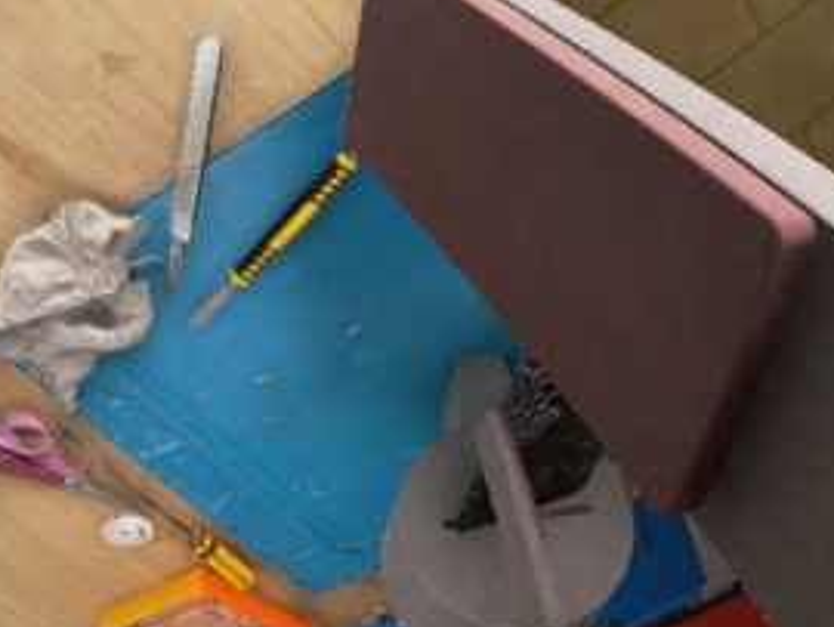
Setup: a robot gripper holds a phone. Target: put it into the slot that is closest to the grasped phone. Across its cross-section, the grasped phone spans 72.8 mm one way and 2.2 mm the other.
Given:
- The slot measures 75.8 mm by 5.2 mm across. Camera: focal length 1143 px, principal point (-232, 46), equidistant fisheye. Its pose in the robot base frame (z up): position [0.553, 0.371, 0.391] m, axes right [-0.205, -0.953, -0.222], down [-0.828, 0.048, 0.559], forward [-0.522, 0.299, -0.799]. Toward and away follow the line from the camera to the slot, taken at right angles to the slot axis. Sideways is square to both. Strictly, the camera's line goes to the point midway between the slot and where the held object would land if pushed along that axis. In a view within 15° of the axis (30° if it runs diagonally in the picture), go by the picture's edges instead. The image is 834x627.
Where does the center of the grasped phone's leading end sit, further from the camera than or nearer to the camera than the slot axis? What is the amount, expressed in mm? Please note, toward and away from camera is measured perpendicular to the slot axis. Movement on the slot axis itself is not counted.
1.5 mm further
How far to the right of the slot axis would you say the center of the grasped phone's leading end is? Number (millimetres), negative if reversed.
-1.3
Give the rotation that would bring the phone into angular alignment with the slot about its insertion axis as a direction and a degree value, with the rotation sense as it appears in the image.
clockwise 12.8 deg
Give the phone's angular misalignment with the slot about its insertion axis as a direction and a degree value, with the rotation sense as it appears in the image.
anticlockwise 12.8 deg
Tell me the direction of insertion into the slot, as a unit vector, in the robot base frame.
[-1.00, 0.00, 0.00]
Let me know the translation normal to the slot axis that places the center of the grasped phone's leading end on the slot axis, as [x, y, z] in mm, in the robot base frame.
[0.0, -0.2, 2.0]
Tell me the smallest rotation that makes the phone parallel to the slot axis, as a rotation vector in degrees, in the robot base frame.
[0, 1, 0]
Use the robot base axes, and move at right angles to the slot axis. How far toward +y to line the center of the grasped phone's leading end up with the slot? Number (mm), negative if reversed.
-0.2
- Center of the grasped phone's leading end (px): (518, 512)
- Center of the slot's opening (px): (519, 517)
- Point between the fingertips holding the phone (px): (568, 397)
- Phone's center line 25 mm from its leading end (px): (533, 481)
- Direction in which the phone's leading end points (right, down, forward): [0.21, 0.82, 0.54]
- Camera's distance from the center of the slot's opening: 56.5 cm
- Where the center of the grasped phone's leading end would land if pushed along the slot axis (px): (517, 513)
